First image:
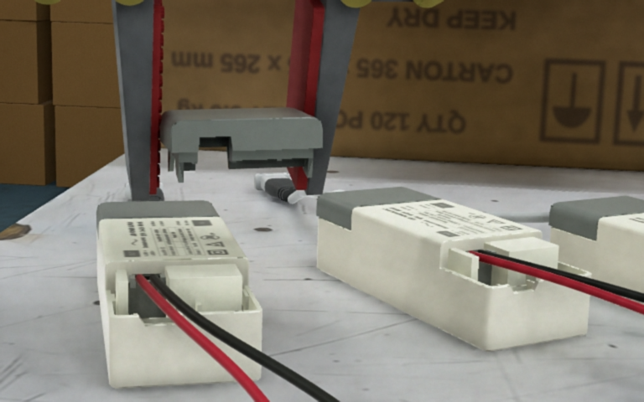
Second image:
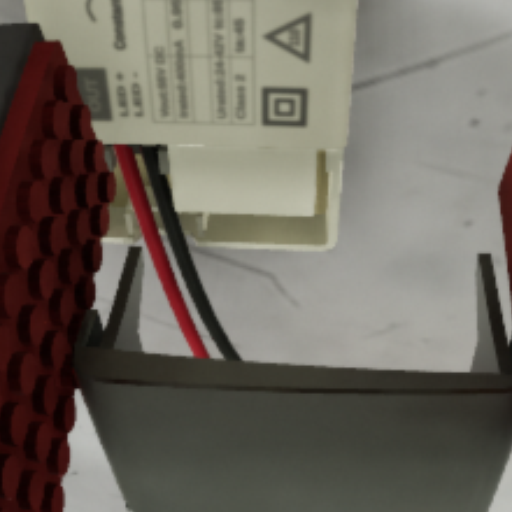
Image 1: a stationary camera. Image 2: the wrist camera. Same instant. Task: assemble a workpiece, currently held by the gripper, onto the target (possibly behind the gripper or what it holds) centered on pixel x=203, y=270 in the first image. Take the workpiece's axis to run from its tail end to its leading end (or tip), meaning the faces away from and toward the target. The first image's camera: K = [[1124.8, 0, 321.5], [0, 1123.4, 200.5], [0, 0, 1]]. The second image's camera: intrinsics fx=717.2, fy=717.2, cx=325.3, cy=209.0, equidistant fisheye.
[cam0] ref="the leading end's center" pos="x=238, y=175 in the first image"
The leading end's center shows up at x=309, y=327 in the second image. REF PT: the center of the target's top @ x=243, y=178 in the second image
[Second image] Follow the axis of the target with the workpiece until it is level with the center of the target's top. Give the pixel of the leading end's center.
x=312, y=180

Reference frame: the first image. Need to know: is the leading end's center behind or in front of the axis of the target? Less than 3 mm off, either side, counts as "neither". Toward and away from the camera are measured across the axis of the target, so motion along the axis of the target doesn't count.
neither

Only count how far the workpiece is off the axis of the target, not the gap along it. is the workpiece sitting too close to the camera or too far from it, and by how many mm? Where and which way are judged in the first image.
too far from the camera, 1.5 mm

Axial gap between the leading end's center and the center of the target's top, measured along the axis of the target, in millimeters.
26.3 mm

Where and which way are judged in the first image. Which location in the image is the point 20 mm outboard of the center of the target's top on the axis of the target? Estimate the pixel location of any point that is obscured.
x=204, y=199

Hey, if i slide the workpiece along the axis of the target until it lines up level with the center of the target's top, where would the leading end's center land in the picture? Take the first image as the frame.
x=237, y=269

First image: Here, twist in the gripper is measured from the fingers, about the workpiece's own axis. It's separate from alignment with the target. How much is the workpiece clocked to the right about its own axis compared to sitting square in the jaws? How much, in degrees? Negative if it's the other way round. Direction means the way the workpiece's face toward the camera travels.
0

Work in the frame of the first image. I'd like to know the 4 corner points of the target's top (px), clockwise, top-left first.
x=164, y=265, x=235, y=263, x=243, y=275, x=169, y=278

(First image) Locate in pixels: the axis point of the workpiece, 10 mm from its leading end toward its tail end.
x=238, y=139

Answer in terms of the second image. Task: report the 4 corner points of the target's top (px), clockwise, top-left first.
x=165, y=137, x=318, y=140, x=316, y=217, x=174, y=214

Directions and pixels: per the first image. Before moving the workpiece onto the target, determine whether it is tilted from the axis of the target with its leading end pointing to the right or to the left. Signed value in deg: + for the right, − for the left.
1

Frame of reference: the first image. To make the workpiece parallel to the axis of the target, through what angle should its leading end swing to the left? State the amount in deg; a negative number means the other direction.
1

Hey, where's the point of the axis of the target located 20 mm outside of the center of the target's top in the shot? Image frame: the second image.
x=227, y=283

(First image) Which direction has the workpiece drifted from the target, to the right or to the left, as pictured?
It has drifted to the right.

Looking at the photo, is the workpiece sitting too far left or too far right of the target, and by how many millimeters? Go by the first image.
Too far right, 9.3 mm
